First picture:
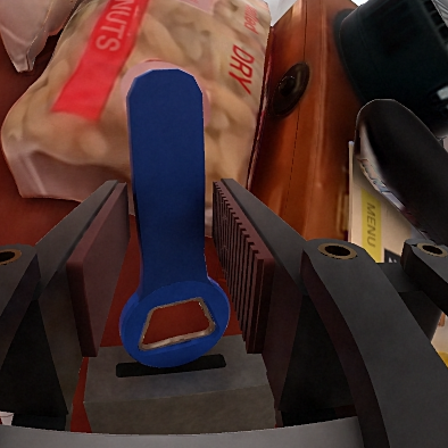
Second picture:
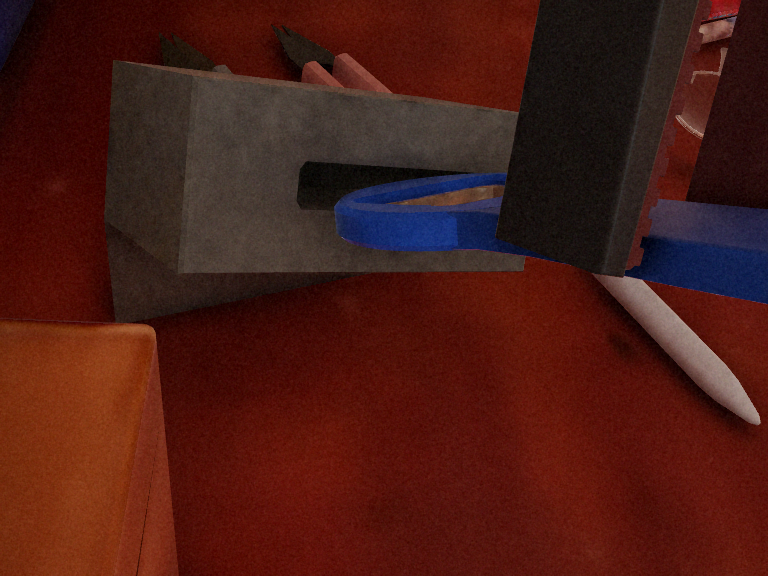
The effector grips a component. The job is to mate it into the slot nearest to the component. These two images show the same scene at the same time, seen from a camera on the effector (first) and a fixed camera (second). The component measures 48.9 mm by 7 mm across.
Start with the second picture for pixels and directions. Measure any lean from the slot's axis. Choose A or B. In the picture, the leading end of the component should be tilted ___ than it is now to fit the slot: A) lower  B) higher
B
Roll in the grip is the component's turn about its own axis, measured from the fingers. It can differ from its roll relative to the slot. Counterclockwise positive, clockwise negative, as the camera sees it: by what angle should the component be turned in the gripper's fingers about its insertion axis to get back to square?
-17°
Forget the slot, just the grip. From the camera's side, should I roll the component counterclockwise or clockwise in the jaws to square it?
clockwise
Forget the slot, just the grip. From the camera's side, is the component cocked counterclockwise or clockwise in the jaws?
counterclockwise
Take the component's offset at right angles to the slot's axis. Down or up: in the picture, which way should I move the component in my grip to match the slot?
up
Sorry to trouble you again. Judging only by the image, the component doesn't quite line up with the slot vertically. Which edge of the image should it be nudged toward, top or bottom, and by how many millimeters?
Top, 2.4 mm
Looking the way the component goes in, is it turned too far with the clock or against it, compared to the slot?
Against it
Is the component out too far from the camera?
No
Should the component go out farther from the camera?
Yes
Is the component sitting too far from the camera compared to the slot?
No
